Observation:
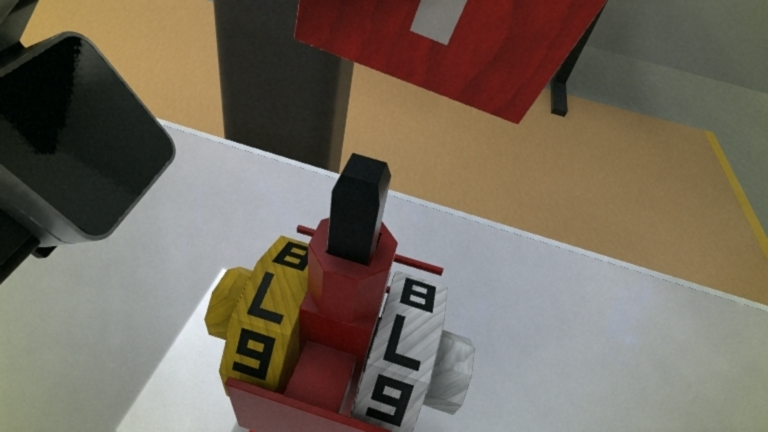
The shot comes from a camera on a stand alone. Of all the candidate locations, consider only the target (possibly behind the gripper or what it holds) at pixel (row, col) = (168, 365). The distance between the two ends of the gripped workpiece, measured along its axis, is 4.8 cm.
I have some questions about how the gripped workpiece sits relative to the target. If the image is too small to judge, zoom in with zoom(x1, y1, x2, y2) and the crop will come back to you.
zoom(290, 0, 710, 420)
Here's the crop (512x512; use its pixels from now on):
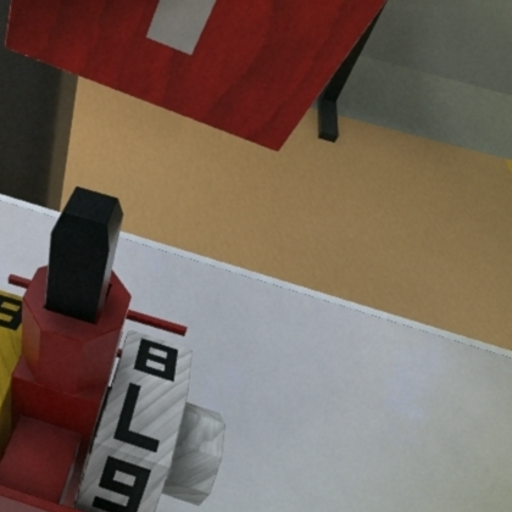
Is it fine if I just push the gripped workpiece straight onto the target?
Not yet. Swing the gripped workpiece's top 9 degrees left and 4 degrees farther from the camera, pivoting on its bottom. Twist it 10 degrees clockwise, as seen from its top. Move the gripped workpiece 6 mm left and 2 mm farther from the camera. Then guide it straight on.
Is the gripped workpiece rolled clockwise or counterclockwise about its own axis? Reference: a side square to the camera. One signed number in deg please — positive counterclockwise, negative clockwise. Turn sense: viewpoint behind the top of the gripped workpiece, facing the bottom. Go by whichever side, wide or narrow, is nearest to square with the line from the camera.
4
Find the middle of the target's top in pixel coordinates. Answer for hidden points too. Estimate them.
[91, 204]
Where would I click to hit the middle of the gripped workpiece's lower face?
[154, 68]
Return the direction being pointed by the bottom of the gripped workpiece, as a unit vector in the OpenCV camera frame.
[-0.29, 0.59, 0.76]
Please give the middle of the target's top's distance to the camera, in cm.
9.9 cm
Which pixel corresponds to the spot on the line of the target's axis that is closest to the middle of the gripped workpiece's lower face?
[114, 52]
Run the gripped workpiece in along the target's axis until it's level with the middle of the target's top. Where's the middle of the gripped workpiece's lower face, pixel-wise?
[121, 218]
